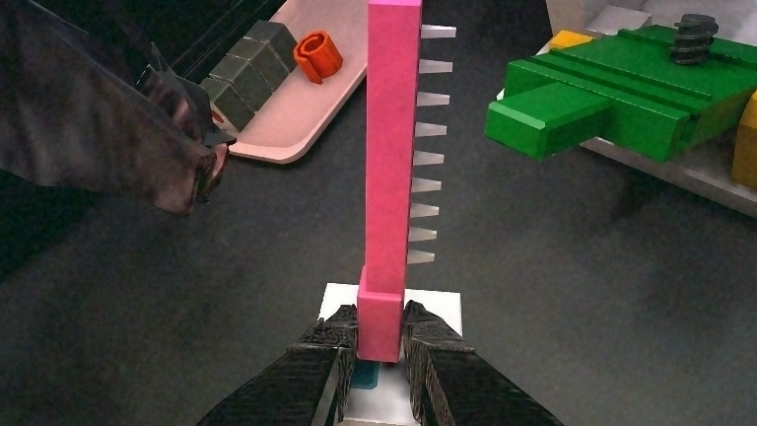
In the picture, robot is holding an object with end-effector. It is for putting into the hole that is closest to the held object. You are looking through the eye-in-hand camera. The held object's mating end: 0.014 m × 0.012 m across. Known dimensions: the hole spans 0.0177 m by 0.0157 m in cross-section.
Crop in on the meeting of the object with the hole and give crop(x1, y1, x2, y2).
crop(260, 116, 570, 426)
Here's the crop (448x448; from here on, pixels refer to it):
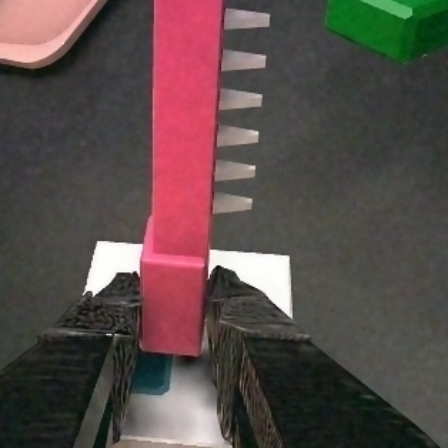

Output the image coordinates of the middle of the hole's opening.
[130, 352]

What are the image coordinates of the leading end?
[174, 330]

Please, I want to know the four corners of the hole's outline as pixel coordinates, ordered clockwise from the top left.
[100, 318], [170, 324], [162, 389], [85, 383]

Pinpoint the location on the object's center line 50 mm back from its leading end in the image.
[180, 114]

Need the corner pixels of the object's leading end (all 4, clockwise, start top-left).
[148, 302], [206, 307], [201, 360], [139, 354]

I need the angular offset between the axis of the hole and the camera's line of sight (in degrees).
41°

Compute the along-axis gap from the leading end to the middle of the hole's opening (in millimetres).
11.6 mm

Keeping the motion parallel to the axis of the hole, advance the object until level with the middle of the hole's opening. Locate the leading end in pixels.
[172, 369]

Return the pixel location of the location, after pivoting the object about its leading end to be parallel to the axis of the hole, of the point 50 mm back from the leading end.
[181, 117]

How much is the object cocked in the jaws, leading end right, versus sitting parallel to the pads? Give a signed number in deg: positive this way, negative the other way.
0

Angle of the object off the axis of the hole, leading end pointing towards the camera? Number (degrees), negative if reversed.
1

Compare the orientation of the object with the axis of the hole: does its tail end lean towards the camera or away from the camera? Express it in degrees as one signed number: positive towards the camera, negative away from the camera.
-1

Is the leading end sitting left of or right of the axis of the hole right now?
right

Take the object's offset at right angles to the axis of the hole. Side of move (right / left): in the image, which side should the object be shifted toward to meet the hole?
Left

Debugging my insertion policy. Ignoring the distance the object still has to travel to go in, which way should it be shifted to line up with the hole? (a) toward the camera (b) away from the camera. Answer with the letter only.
b

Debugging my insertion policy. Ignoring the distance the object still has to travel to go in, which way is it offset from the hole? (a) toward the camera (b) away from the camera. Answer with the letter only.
a

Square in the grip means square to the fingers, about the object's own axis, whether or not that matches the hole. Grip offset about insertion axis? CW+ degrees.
+5°

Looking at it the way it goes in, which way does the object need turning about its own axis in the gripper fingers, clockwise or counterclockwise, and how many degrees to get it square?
5° counterclockwise

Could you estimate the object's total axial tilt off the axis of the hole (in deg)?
1°
